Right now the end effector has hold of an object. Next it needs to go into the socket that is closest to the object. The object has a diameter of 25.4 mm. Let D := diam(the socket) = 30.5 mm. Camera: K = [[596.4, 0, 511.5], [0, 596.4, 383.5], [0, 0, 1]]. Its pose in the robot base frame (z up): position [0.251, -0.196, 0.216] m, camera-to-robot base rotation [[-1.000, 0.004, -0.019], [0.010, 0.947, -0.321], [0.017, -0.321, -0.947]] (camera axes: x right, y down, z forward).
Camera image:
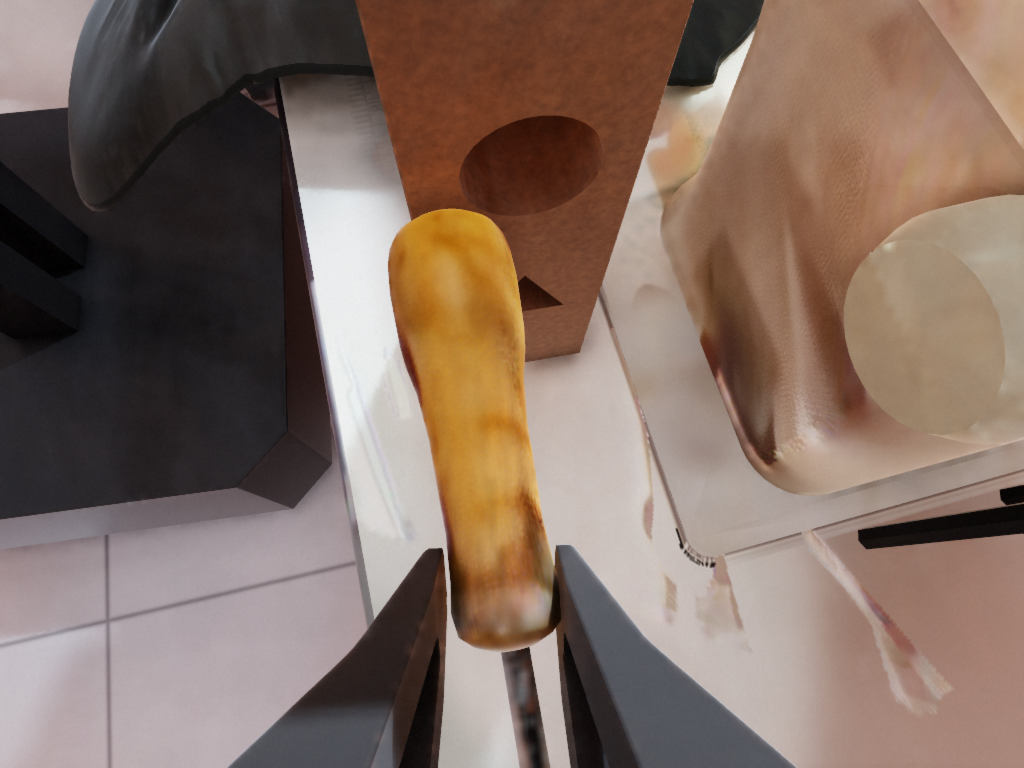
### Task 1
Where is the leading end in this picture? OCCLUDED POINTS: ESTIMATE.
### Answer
(443, 225)
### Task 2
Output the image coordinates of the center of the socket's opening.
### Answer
(531, 171)
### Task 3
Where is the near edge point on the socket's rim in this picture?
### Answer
(527, 117)
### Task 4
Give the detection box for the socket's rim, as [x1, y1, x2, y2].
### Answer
[458, 115, 604, 215]
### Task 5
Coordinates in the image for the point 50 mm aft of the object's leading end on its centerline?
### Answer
(483, 462)
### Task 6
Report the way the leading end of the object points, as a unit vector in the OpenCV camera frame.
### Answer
[-0.17, -0.95, 0.26]
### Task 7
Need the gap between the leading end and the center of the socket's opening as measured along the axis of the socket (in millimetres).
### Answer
7.2 mm
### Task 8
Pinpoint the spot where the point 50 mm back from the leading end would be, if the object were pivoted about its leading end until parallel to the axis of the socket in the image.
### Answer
(485, 459)
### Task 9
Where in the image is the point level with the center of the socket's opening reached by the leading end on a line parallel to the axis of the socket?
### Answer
(438, 196)
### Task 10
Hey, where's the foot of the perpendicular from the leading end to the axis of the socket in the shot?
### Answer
(538, 200)
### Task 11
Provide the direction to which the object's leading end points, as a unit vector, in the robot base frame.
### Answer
[0.17, -0.98, 0.06]
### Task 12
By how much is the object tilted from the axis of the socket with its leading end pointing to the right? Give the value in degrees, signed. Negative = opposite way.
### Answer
0.9
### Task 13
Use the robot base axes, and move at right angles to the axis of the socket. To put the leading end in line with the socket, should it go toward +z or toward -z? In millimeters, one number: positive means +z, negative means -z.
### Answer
3.7
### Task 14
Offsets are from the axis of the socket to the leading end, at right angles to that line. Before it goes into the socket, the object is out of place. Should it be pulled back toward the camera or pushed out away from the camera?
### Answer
Pulled back
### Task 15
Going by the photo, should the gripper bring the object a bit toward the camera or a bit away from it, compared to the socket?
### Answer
A bit toward the camera, 1.6 mm.
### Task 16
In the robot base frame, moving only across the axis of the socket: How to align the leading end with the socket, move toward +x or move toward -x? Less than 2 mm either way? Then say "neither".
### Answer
-x
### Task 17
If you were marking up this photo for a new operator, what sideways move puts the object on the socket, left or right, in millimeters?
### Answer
Right, 20.1 mm
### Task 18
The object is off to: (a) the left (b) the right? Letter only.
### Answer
a
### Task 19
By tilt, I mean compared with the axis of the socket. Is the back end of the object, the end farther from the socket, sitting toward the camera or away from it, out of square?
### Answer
Away from it
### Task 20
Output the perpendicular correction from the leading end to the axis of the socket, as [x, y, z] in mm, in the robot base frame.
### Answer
[-19.5, -3.5, 3.7]
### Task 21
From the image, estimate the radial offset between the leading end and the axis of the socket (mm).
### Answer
20.2 mm
